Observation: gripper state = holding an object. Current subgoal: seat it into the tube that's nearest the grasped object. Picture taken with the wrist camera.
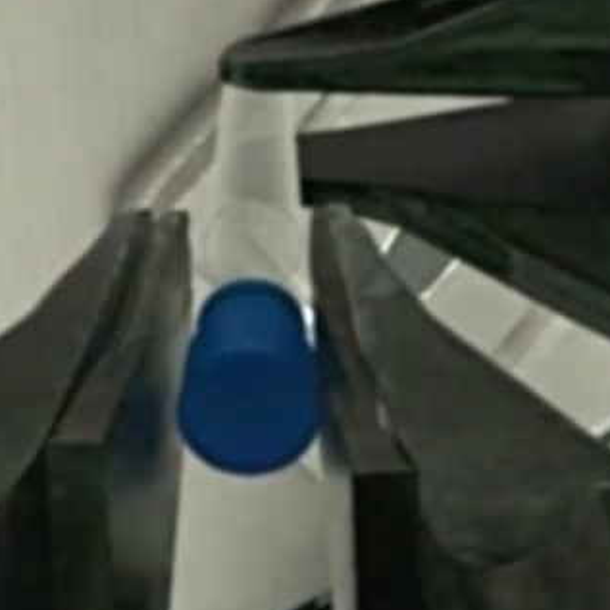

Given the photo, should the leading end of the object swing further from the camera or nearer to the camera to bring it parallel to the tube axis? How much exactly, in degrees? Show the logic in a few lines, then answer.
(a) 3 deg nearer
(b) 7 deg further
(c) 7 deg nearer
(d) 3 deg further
Leading end at [251, 320]
10 mm back along its center line: [249, 374]
If it were straight, that would be at [250, 369]
The difference has a component of 5.2 px further from the camera
At about 9.78 px/mm, that's 5.2 / 9.78 = 0.5 mm
Its back end leans asin(0.5 / 10) = 3° that way, so its leading end points nearer to the camera
Final answer: d
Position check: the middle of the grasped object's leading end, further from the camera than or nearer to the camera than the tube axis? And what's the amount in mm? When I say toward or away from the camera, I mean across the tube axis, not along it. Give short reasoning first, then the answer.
Leading end at [251, 320], tube at [253, 246]
Gap along the axis ≈ 29.3 mm
Pushed straight in, it lands at [254, 211]
Its miss has a component of 35.3 px nearer to the camera
Scale that way ≈ 7.71 px/mm
Offset = 35.3 / 7.71 = 4.6 mm
Final answer: 4.6 mm nearer
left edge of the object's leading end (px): [196, 319]
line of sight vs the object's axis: 29 deg
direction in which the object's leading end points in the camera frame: [0.01, -0.30, 0.95]
